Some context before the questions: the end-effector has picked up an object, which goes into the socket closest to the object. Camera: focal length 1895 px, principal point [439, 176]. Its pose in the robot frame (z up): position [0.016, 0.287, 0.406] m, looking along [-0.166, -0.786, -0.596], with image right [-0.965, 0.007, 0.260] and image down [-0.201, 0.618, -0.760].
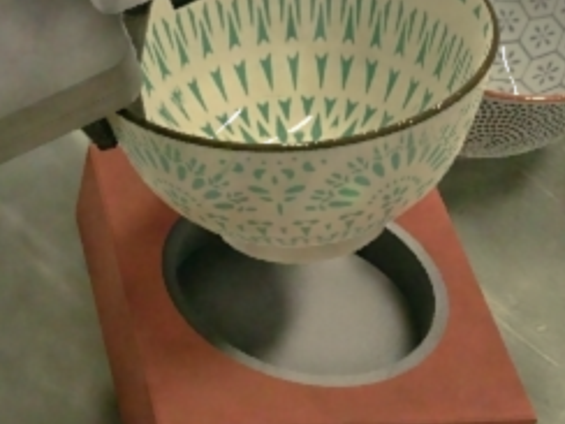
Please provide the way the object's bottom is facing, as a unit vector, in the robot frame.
[-0.27, 0.06, -0.96]

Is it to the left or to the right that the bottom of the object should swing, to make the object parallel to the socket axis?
left

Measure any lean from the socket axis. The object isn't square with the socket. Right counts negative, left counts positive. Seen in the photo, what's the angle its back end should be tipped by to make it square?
-16°

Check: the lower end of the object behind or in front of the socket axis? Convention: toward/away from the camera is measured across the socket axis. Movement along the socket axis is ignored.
behind

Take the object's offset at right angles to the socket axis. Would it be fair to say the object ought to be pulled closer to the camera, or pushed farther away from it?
pulled

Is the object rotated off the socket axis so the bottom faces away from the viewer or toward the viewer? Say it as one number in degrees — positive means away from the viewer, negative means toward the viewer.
-1

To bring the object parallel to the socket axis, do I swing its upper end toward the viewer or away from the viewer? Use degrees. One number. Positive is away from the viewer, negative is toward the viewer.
-1

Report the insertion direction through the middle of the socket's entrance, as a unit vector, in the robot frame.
[0.00, 0.00, -1.00]

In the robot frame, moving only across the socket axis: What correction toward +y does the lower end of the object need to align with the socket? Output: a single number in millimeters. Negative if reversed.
6.0

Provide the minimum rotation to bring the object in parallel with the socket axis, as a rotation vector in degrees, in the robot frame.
[-3, -16, 0]

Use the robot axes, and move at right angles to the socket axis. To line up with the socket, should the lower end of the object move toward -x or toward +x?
-x
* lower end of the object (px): [302, 211]
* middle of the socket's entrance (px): [307, 279]
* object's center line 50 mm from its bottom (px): [293, 68]
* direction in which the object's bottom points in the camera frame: [0.01, 0.82, 0.57]
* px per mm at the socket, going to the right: 3.3
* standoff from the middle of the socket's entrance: 20.9 mm
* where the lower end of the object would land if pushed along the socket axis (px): [288, 262]
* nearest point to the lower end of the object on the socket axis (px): [322, 228]
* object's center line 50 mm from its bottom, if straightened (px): [341, 78]
